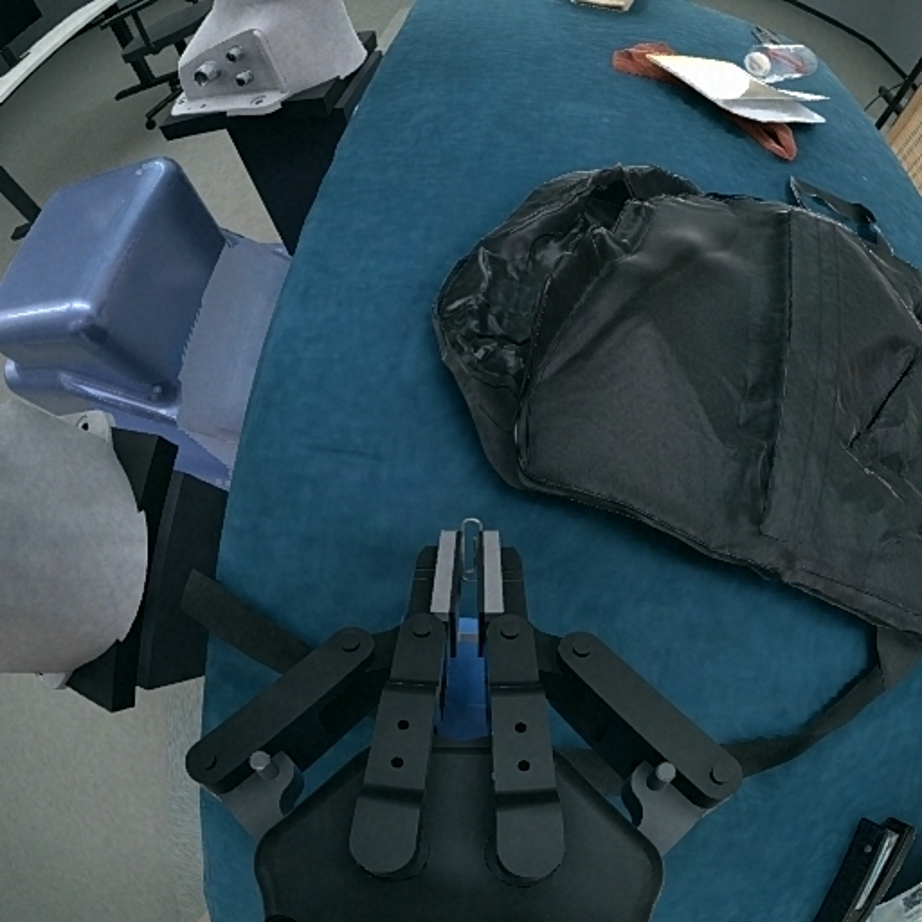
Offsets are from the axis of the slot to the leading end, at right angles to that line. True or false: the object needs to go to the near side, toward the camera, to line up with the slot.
False

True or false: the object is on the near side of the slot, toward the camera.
True

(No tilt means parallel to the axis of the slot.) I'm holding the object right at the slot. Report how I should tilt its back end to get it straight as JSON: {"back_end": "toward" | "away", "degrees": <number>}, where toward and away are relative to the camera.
{"back_end": "away", "degrees": 14}

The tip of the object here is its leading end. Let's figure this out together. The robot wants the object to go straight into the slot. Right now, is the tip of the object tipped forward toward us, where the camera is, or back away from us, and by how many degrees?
Back away from us, 14 degrees.

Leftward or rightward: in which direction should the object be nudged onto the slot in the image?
Rightward
